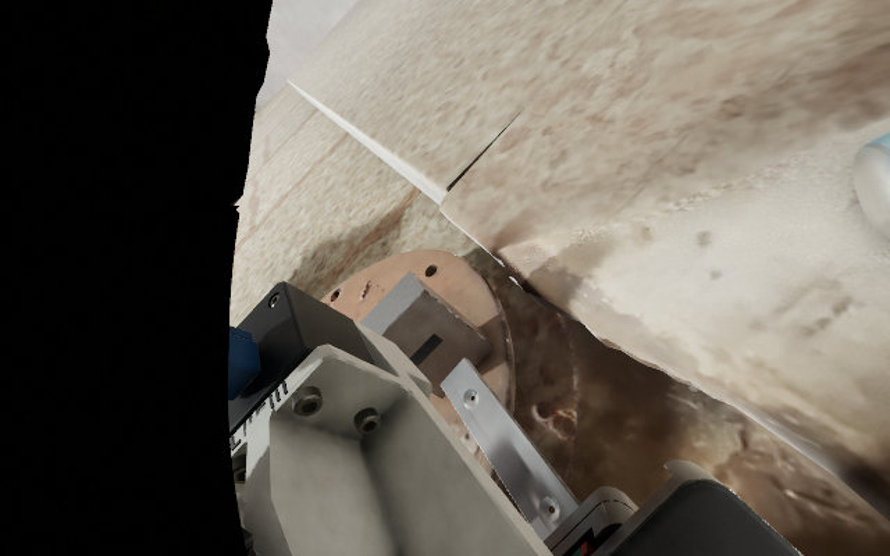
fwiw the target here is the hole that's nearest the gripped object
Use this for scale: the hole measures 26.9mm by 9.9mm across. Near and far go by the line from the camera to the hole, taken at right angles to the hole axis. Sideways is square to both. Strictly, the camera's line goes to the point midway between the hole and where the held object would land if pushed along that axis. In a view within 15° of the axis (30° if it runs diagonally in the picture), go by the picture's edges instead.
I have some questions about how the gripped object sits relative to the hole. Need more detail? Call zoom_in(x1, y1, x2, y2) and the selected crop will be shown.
zoom_in(360, 300, 550, 490)
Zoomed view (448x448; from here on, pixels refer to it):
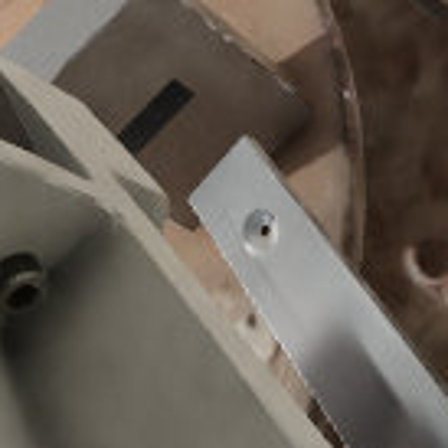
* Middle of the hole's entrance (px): [149, 122]
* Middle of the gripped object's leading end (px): [221, 168]
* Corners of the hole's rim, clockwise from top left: [173, 77], [195, 94], [126, 165], [101, 151]
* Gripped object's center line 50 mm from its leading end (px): [337, 333]
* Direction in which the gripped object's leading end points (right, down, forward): [-0.45, -0.48, 0.75]
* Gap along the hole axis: 25 mm
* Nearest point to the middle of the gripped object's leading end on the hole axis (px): [187, 184]
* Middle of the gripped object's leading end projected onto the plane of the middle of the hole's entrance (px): [180, 108]
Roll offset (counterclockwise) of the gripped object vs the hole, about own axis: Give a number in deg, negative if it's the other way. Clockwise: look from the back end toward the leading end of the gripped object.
4
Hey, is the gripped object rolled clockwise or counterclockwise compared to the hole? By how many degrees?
Counterclockwise, 4 degrees
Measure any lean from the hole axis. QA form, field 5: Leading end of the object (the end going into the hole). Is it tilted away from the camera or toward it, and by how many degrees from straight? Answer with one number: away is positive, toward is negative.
-3°
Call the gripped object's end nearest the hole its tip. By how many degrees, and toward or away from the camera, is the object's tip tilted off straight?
3 degrees, toward the camera.
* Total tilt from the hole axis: 4 degrees
